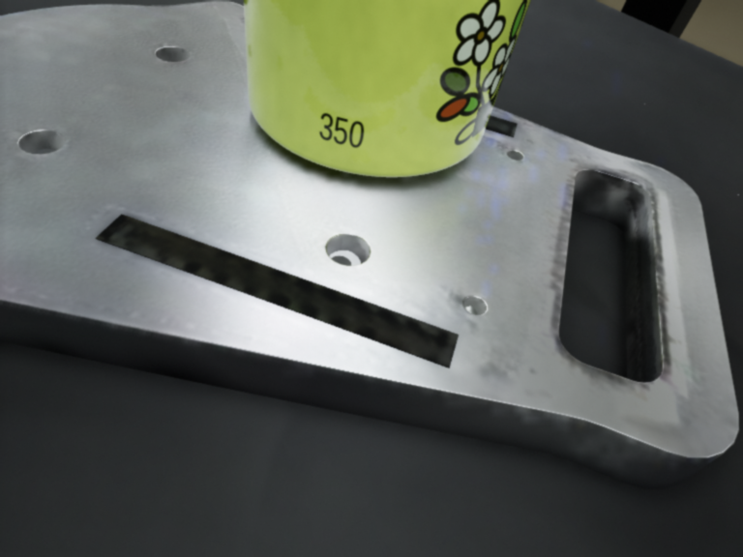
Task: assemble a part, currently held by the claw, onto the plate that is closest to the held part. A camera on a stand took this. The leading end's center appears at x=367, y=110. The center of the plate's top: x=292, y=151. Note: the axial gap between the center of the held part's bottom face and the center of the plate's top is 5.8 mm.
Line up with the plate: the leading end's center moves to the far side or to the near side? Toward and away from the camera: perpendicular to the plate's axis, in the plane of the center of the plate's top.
near side

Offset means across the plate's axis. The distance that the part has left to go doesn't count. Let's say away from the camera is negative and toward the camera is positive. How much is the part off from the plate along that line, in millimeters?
-22 mm

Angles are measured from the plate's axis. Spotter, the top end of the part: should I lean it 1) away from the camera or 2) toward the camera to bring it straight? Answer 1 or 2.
2
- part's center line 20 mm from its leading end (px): x=376, y=55
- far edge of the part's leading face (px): x=368, y=60
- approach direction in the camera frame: [-0.14, 0.65, 0.74]
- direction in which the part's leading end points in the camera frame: [-0.14, 0.67, 0.73]
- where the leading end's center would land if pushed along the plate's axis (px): x=365, y=124
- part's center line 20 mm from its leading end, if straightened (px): x=376, y=56
